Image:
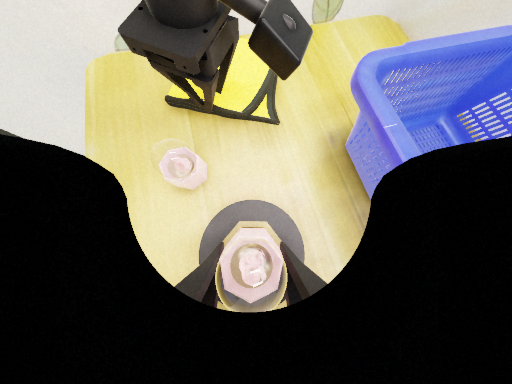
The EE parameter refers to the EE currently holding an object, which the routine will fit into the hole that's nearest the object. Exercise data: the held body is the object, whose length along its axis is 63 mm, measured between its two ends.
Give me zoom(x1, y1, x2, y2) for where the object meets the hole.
zoom(190, 180, 310, 300)
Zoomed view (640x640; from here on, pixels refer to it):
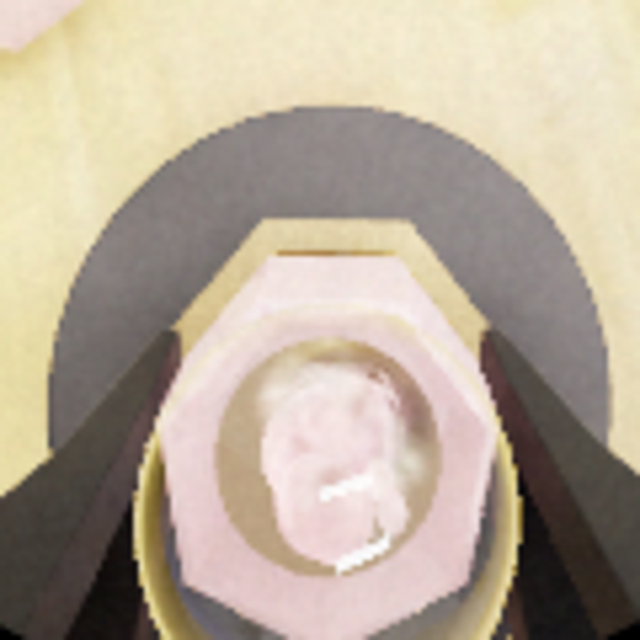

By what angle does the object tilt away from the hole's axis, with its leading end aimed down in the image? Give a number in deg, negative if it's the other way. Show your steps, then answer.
Leading end at [330, 396]
50 mm back along its center line: [332, 516]
If it were straight, that would be at [339, 460]
The difference has a component of 56.8 px down in the image
At about 10.21 px/mm, that's 56.8 / 10.21 = 5.6 mm
Its rear end leans asin(5.6 / 50) = 6° that way, so its leading end points up in the image
Final answer: -6

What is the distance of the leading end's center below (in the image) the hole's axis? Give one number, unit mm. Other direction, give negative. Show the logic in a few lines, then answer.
Leading end at [330, 396], hole at [333, 380]
Gap along the axis ≈ 13.9 mm
Pushed straight in, it lands at [329, 385]
Its miss has a component of 5.4 px down in the image
Scale that way ≈ 5.77 px/mm
Offset = 5.4 / 5.77 = 0.9 mm
Final answer: 0.9

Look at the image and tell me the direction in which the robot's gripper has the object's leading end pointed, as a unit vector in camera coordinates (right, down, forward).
[-0.03, 0.15, 0.99]
